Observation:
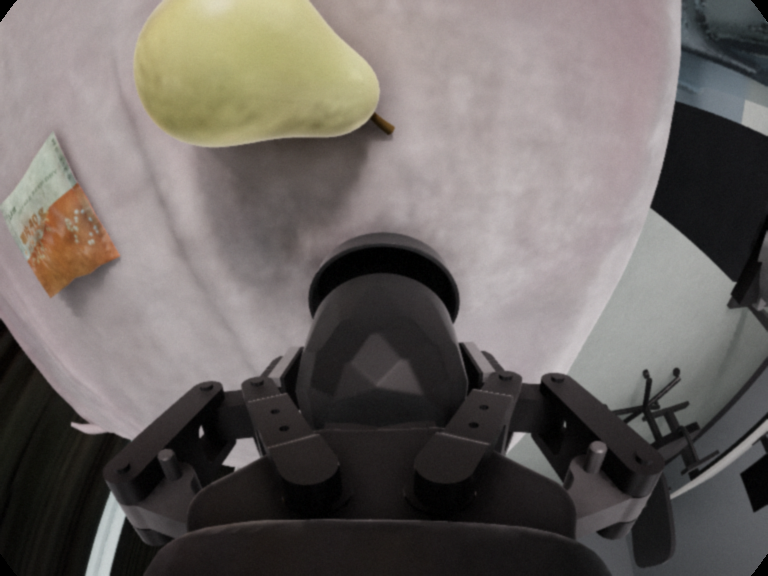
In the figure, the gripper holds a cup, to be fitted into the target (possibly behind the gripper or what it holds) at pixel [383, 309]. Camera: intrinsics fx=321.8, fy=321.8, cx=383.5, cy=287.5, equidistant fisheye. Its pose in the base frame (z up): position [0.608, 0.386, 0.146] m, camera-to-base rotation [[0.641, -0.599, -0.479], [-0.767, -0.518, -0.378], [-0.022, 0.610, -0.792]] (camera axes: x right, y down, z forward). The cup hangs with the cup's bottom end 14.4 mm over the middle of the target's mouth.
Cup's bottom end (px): [382, 340]
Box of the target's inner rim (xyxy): [312, 247, 455, 356]
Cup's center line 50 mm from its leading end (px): [382, 405]
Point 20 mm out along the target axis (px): [382, 336]
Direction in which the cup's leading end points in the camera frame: [0.00, -0.38, 0.92]
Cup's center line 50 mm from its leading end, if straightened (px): [379, 424]
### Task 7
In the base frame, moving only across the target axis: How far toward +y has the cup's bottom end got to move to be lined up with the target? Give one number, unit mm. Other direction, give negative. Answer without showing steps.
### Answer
5
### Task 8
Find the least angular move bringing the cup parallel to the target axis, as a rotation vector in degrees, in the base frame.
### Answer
[9, -13, 0]
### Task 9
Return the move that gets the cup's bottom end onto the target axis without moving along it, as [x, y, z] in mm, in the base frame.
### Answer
[7.2, 5.4, 0.0]
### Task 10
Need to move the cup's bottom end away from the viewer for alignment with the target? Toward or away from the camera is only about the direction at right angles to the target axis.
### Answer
No
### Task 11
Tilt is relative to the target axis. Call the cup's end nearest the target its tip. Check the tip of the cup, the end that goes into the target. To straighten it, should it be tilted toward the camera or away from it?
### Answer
Toward the camera
